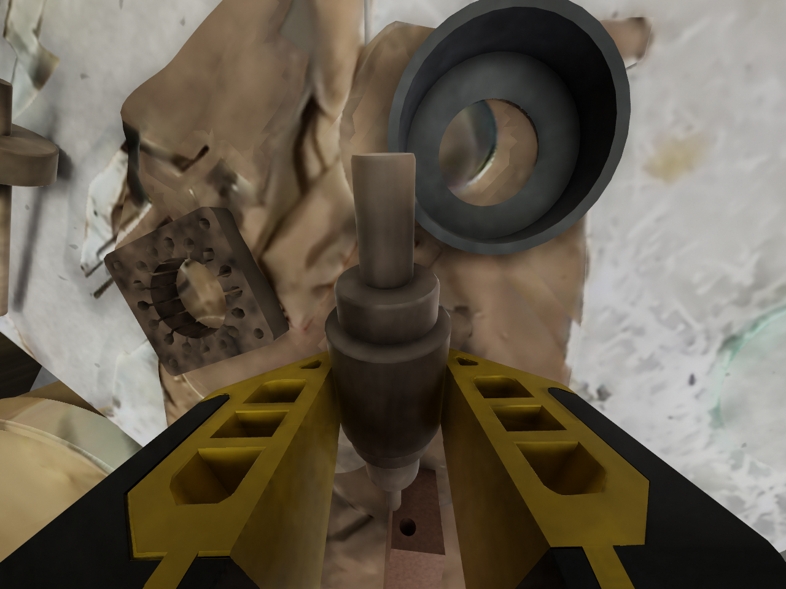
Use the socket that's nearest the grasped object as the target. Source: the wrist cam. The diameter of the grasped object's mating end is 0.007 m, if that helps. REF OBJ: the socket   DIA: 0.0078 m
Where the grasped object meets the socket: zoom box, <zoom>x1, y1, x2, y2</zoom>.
<zoom>320, 440, 450, 570</zoom>
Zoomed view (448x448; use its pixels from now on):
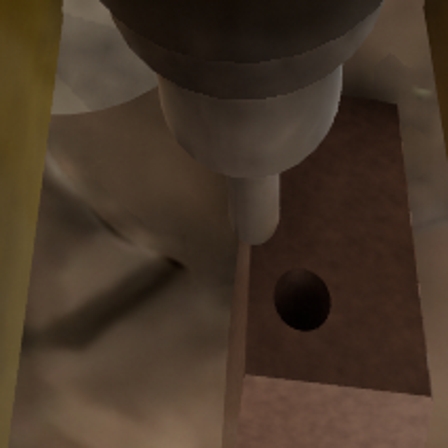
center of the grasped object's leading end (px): [254, 216]
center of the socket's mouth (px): [302, 298]
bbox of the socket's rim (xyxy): [273, 268, 331, 331]
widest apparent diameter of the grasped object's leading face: 59 px
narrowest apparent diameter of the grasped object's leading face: 50 px
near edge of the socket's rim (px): [298, 330]
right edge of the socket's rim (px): [331, 306]
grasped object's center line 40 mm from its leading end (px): [249, 41]
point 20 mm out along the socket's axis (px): [318, 181]
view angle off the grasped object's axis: 23.7°
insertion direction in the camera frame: [-0.09, 0.96, 0.26]
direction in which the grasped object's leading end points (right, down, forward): [0.02, 0.87, 0.49]
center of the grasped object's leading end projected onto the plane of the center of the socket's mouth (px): [249, 256]
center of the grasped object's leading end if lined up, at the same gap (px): [307, 258]

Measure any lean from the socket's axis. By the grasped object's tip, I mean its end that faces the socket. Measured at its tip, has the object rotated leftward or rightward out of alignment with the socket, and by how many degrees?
Rightward, 3.8°

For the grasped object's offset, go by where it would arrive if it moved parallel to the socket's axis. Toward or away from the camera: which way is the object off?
Away from the camera

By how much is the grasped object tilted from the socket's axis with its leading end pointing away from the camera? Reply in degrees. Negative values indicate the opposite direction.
15.3
